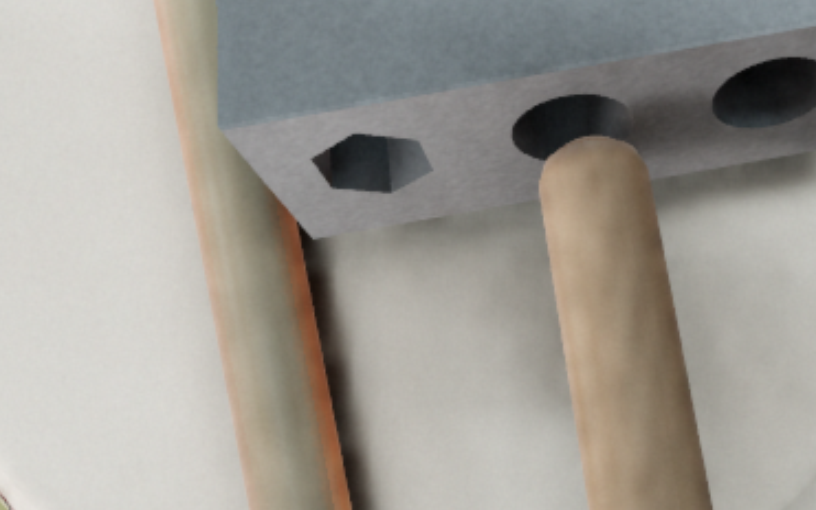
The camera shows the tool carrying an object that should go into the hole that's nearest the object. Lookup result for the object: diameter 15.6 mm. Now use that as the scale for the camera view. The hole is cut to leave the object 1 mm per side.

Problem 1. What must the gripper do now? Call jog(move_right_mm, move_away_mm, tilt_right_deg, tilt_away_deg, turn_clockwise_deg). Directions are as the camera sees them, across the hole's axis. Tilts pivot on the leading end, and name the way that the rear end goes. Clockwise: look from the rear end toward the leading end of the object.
jog(-1.7, -0.4, 0, -6, 0)
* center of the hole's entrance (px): (572, 129)
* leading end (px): (588, 148)
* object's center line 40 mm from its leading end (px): (636, 423)
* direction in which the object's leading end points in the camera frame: [-0.17, -0.94, 0.29]
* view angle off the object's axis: 65°
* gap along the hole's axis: 3 mm
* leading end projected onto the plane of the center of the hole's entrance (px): (585, 129)
